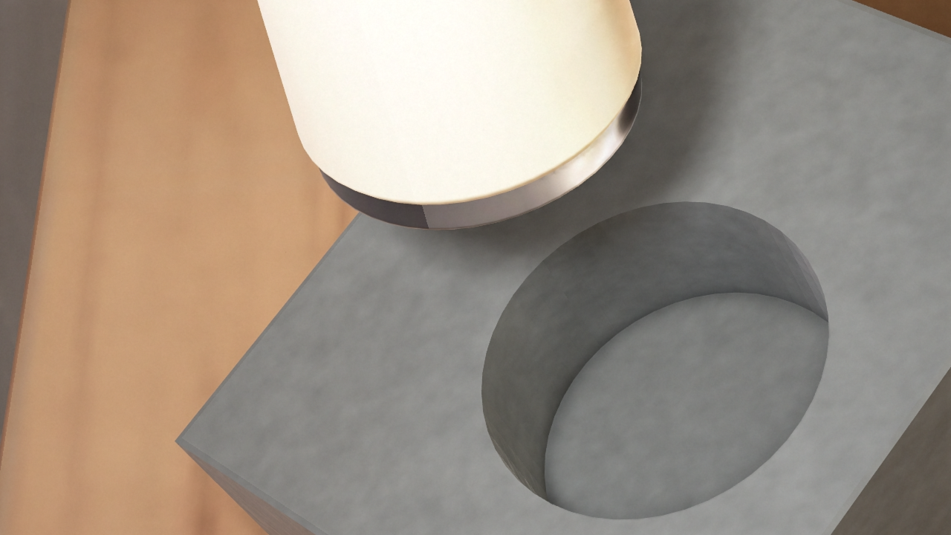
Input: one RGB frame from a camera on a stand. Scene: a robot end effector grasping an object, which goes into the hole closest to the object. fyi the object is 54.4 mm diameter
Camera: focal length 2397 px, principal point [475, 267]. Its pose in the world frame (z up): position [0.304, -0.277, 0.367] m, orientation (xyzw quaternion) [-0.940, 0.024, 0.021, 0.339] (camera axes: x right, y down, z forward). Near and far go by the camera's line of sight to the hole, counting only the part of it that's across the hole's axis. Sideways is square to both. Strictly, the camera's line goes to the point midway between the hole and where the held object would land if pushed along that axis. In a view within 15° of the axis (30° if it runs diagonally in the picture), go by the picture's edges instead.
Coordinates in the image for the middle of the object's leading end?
[476, 109]
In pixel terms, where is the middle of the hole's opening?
[650, 354]
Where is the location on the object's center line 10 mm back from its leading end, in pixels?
[461, 61]
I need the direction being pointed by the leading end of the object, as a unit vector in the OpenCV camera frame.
[0.22, 0.69, 0.69]
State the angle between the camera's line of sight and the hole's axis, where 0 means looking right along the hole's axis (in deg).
36
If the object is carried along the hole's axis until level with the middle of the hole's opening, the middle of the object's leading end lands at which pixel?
[558, 235]
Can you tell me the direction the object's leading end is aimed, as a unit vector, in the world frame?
[0.17, -0.10, -0.98]
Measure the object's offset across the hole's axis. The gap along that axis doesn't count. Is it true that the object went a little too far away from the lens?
Yes
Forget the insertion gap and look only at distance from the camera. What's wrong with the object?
Too far from the camera.
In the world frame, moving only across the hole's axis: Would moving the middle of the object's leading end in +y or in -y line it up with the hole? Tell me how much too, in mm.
28.0 mm -y
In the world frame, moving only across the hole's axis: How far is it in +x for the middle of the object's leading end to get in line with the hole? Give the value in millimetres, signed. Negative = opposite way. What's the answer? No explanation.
+13.2
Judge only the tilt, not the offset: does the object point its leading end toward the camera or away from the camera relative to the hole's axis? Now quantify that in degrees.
6 degrees toward
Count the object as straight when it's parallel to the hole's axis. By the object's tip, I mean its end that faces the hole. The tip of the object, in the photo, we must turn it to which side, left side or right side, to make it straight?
right
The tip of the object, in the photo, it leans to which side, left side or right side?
left
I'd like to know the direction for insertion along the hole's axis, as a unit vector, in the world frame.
[0.33, 0.07, -0.94]
